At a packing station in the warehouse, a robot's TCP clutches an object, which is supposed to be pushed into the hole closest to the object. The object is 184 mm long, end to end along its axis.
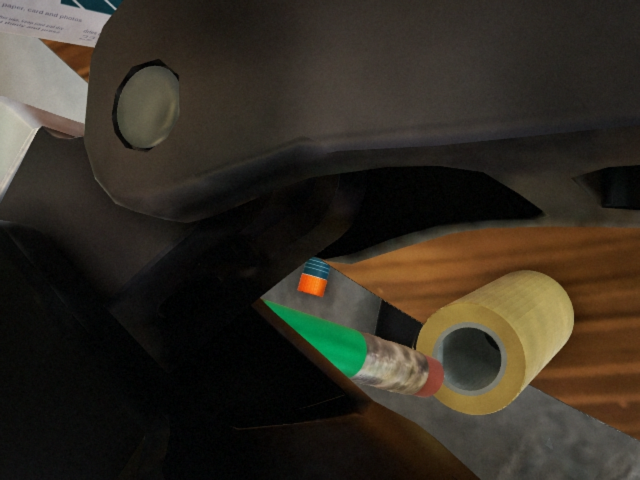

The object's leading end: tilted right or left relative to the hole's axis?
Right

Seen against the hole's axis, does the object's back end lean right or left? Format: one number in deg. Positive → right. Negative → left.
-17

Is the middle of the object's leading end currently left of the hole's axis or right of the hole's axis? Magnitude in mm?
1 mm left

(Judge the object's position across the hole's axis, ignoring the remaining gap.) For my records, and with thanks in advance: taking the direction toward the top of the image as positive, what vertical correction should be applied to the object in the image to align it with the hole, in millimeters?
-2 mm

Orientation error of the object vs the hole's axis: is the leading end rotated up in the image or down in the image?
Down

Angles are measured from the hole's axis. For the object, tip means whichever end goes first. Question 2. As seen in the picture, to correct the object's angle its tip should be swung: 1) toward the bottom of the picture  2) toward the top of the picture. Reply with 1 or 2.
2

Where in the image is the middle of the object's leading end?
(428, 377)

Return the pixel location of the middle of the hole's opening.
(468, 359)

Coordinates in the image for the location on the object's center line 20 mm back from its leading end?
(365, 360)

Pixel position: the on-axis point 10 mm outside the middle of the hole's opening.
(454, 370)

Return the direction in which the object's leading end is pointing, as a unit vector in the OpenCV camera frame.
[0.68, 0.28, 0.67]

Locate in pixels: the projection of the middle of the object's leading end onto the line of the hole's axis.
(433, 385)

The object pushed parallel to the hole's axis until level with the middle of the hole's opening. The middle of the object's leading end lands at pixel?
(464, 352)
